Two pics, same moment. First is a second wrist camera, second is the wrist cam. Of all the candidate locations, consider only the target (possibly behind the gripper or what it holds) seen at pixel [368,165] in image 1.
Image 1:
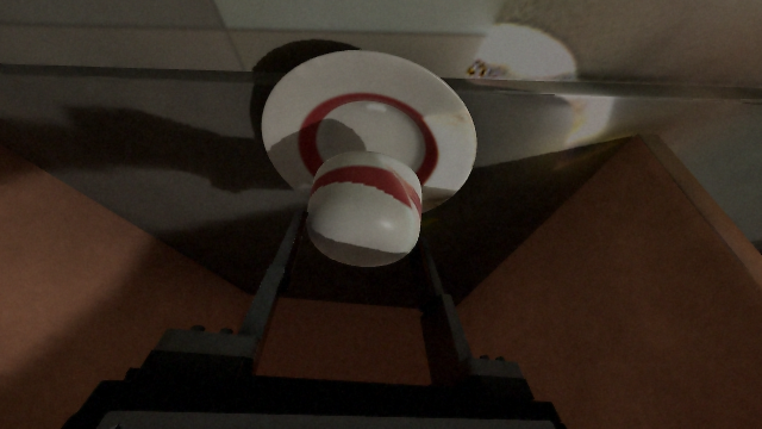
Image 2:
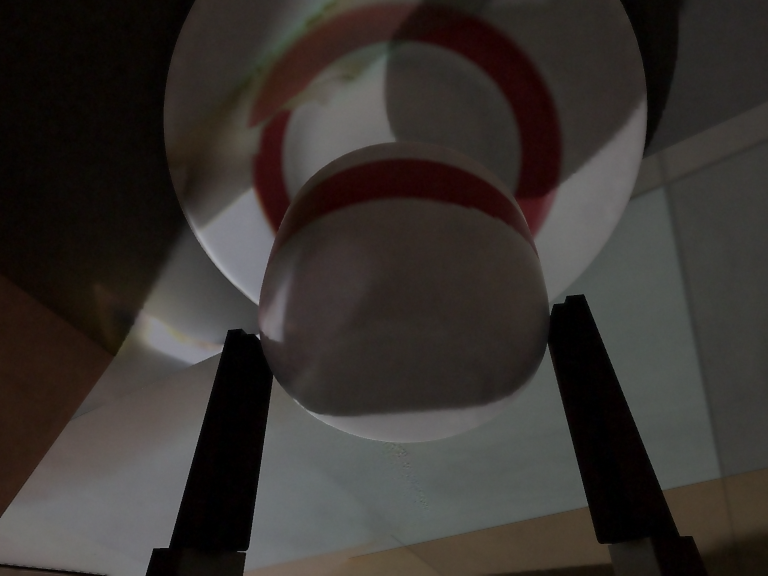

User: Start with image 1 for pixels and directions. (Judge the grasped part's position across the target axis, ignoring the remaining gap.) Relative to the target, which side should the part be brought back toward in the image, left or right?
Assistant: Left
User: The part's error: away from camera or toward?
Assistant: Toward the camera.
